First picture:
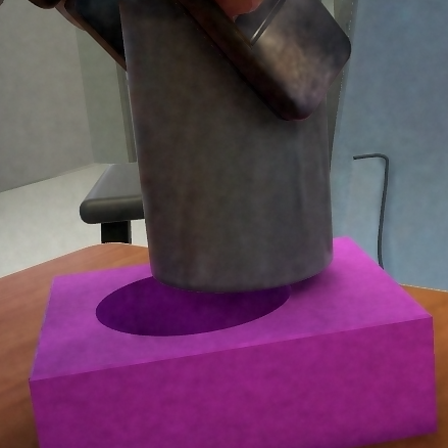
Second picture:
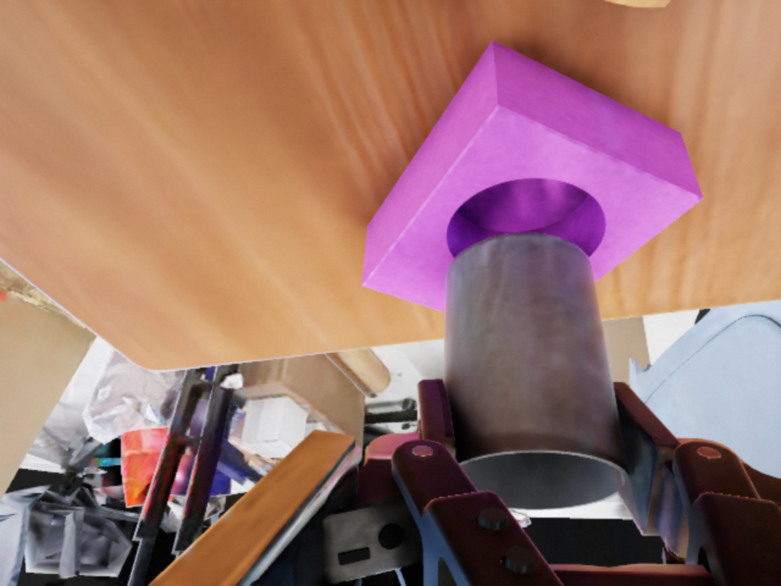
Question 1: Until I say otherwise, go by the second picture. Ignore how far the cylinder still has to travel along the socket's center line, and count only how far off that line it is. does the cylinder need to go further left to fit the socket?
no
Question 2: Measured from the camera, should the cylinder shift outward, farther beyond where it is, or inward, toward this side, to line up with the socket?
Inward
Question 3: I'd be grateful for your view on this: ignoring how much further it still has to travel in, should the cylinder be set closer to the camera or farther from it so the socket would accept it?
closer
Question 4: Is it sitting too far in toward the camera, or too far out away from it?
Too far out away from it
